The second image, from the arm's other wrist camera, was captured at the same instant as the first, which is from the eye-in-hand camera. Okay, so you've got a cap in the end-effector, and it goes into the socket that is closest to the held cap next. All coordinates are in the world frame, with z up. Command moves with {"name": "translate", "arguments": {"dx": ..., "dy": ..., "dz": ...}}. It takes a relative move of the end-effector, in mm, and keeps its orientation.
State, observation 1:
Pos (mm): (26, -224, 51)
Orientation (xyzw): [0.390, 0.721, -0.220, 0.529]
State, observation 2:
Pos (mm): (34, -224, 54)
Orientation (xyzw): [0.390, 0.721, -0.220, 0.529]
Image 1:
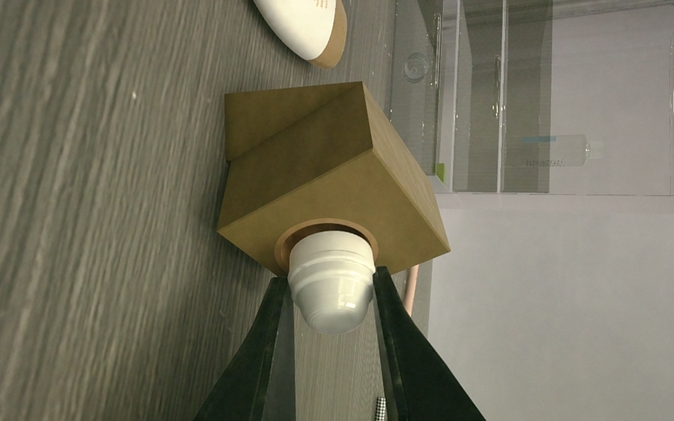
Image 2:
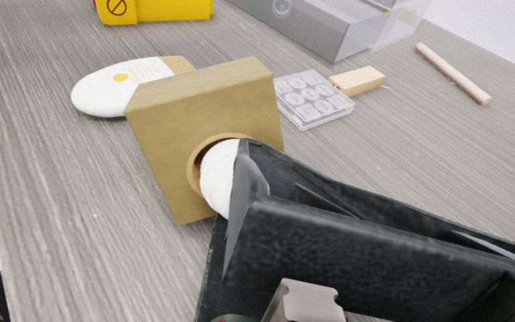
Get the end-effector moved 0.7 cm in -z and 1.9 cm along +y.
{"name": "translate", "arguments": {"dx": 0, "dy": 19, "dz": -7}}
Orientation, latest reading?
[0.390, 0.721, -0.220, 0.529]
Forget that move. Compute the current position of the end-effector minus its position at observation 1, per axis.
(8, 0, 3)
